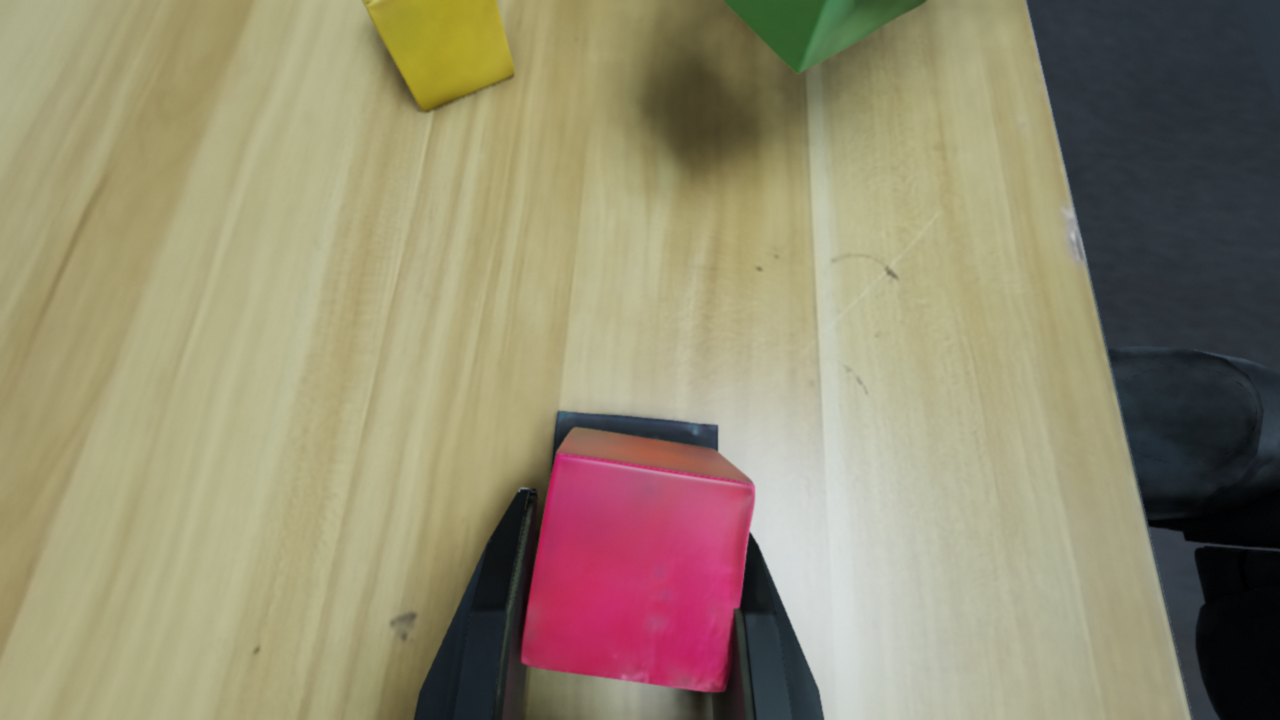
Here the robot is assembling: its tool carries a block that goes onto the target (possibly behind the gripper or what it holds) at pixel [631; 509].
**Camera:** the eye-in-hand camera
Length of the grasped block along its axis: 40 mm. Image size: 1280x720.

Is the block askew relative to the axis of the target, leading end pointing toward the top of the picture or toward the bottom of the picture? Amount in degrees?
14.1° up

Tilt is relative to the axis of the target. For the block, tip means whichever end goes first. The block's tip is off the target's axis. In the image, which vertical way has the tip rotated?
Up

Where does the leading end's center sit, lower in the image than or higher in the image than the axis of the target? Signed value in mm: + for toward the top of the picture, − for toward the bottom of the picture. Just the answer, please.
0

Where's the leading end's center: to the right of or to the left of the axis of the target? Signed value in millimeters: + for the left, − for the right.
0

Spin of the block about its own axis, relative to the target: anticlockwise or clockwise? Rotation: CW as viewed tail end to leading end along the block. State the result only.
clockwise

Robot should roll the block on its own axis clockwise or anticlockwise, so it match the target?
anticlockwise

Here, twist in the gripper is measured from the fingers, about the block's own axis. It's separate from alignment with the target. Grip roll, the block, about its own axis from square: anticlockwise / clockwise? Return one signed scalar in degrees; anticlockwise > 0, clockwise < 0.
-6.0

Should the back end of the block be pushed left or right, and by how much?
Left, 2.4°

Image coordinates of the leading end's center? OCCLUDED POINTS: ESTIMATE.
(633, 510)

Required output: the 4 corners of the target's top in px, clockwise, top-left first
(555, 410), (719, 419), (717, 622), (533, 611)

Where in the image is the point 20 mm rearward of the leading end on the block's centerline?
(637, 535)

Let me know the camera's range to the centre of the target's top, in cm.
14.0 cm

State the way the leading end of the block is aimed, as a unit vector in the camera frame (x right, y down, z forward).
[-0.06, 0.04, 1.00]

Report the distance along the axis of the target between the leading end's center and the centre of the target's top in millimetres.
Hard to tell from nearly end-on: probably 3 to 18 mm. A side view would help.

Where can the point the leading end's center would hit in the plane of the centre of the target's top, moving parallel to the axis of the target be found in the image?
(633, 509)

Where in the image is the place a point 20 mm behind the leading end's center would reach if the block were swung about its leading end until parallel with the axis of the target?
(633, 512)

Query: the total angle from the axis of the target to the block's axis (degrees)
14.3
